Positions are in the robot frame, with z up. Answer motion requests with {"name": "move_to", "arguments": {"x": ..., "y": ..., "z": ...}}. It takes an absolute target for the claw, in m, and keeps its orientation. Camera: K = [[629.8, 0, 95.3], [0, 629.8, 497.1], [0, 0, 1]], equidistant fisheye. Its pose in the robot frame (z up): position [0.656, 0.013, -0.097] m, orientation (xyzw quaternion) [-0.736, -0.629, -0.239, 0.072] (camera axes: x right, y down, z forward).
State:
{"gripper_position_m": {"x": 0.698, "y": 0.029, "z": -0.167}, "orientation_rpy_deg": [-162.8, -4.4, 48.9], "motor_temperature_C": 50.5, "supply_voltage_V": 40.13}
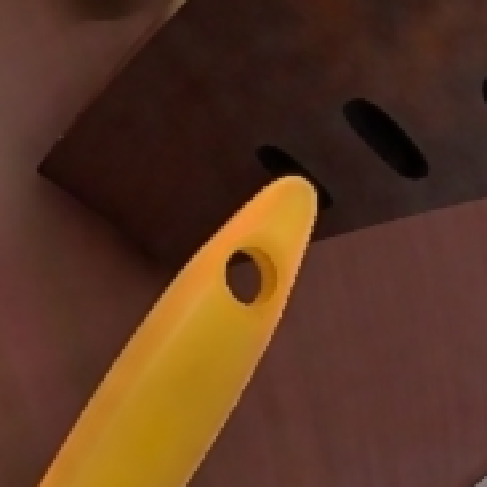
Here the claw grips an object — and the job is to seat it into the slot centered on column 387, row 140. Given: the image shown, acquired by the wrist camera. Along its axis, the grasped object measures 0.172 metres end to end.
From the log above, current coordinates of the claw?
{"x": 0.698, "y": 0.029, "z": -0.167}
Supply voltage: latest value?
40.13 V
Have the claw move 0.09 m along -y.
{"name": "move_to", "arguments": {"x": 0.698, "y": -0.061, "z": -0.167}}
